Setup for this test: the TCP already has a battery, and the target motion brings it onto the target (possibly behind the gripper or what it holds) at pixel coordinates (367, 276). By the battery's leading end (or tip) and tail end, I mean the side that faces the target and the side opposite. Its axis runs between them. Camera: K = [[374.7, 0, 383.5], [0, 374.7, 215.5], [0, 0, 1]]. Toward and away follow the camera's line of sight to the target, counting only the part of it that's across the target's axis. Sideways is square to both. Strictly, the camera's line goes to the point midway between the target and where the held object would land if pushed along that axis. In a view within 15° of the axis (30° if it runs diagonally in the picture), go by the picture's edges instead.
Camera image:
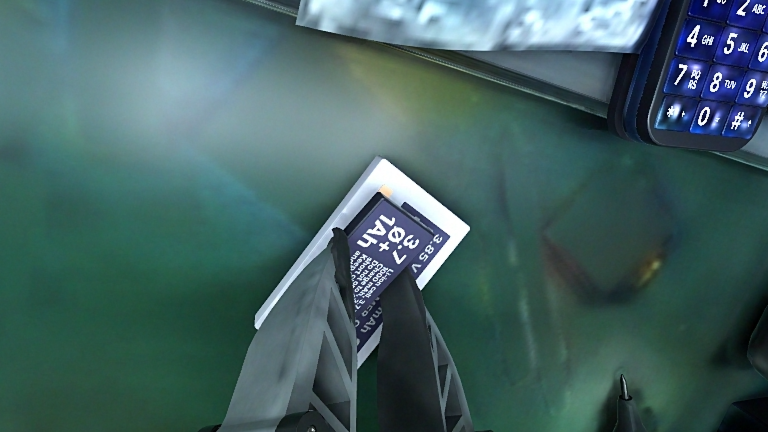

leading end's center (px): x=360, y=260
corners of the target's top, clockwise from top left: x=383, y=156, x=472, y=228, x=354, y=375, x=252, y=328
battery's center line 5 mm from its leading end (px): x=365, y=268
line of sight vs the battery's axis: 44°
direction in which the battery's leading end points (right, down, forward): [-0.40, -0.52, 0.76]
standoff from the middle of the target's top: 7 mm
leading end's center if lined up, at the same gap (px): x=372, y=284
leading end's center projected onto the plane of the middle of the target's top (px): x=356, y=252
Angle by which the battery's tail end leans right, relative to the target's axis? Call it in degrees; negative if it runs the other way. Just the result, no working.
1
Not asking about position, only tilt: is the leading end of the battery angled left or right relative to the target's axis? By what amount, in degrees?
left, 1°
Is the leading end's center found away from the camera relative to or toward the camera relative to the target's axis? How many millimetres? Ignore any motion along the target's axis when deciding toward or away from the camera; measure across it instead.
toward, 12 mm
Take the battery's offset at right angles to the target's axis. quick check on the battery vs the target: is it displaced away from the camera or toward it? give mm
toward the camera, 12 mm
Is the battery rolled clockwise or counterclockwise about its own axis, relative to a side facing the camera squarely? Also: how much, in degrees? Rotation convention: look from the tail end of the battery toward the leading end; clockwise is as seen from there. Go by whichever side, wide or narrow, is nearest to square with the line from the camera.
counterclockwise, 24°
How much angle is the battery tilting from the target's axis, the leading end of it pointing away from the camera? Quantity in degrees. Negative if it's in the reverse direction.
-16
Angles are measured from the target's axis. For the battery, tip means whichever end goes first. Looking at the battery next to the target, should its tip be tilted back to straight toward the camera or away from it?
Its tip should be tilted back away from the camera.
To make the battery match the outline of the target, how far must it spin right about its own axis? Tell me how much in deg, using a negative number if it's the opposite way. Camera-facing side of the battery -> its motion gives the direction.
-1
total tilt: 16°
